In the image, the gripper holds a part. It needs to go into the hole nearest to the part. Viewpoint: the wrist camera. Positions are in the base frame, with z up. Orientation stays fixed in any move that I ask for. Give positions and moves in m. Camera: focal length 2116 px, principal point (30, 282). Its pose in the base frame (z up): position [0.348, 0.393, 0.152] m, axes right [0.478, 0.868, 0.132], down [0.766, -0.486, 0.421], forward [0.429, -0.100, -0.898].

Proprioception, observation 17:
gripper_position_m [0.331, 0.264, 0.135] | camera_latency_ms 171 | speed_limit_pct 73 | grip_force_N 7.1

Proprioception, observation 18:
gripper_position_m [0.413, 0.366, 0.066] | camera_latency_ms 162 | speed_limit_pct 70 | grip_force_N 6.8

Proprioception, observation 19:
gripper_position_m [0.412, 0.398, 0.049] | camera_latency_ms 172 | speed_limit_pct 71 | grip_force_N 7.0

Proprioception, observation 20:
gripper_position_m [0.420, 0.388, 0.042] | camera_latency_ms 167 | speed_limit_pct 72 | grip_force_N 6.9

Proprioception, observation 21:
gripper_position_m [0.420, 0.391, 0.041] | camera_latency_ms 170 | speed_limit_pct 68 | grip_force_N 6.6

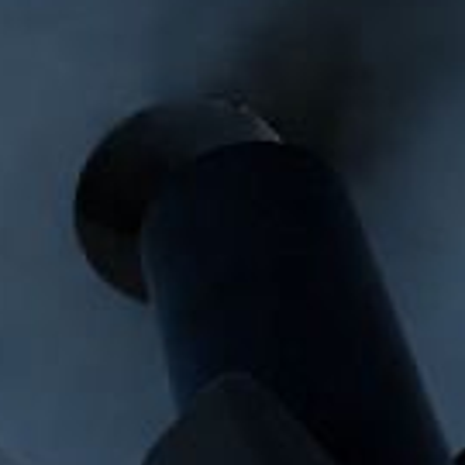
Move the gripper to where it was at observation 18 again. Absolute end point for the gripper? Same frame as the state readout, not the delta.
[0.413, 0.366, 0.066]

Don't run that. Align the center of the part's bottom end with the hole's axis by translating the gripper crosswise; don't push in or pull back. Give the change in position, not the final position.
[0.000, -0.003, 0.000]
